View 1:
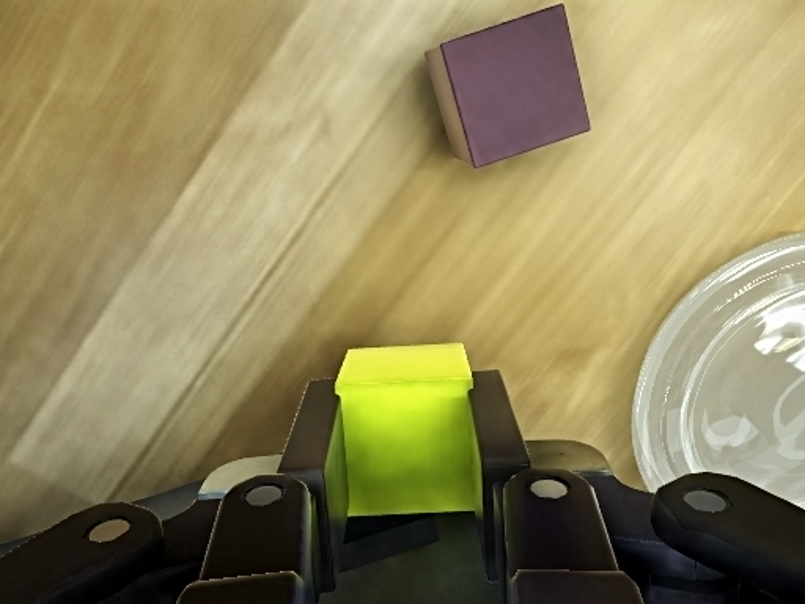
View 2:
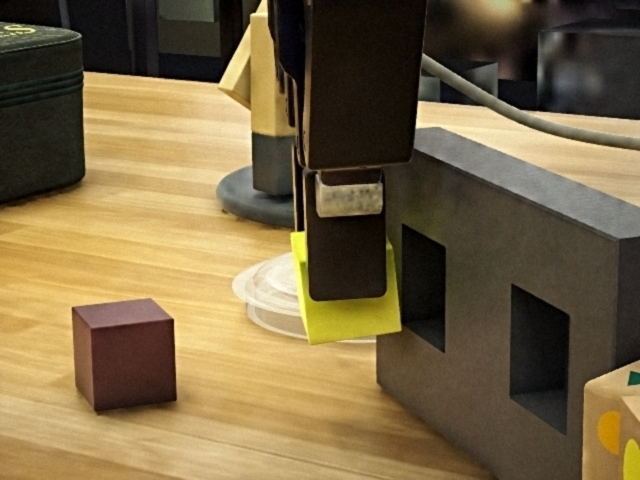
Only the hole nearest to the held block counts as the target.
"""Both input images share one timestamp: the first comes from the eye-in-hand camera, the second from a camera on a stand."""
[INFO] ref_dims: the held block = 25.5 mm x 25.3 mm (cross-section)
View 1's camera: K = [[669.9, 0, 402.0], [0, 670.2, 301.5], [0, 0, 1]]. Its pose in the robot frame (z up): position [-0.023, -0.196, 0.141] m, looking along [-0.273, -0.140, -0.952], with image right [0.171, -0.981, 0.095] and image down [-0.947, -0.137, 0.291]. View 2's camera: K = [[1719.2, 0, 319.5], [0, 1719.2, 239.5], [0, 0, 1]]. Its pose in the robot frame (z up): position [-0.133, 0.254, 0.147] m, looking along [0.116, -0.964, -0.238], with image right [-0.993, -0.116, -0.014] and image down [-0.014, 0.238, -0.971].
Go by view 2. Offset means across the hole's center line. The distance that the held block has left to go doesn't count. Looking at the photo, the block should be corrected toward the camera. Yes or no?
Yes
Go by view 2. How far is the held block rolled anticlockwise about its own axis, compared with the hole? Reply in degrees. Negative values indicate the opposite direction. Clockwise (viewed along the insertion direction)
-4.9
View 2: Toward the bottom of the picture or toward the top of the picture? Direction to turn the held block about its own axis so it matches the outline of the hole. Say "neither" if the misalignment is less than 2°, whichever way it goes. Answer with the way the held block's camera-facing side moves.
Up
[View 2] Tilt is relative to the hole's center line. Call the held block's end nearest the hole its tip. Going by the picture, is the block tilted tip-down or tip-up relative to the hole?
tip-up
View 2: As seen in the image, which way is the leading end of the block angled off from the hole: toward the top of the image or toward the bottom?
top
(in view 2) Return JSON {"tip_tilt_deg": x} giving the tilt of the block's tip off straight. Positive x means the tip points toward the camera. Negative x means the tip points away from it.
{"tip_tilt_deg": 15.7}
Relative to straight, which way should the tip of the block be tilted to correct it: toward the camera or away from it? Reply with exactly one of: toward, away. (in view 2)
away
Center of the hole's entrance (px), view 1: x=361, y=517
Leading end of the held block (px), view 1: x=411, y=484
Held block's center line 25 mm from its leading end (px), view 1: x=404, y=368
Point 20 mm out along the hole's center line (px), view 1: x=330, y=437
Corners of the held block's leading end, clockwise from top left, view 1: x=356, y=461, x=467, y=455, x=478, y=511, x=344, y=517
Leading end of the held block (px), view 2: x=390, y=274
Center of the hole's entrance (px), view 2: x=422, y=287
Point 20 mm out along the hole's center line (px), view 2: x=357, y=294
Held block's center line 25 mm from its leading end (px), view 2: x=304, y=287
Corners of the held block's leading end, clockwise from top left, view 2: x=379, y=218, x=393, y=248, x=402, y=331, x=388, y=298
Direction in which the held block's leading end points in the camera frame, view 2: [0.99, -0.15, 0.07]
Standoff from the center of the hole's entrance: 4.6 mm
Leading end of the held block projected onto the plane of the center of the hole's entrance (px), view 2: x=405, y=272
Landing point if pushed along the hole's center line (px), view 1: x=418, y=502
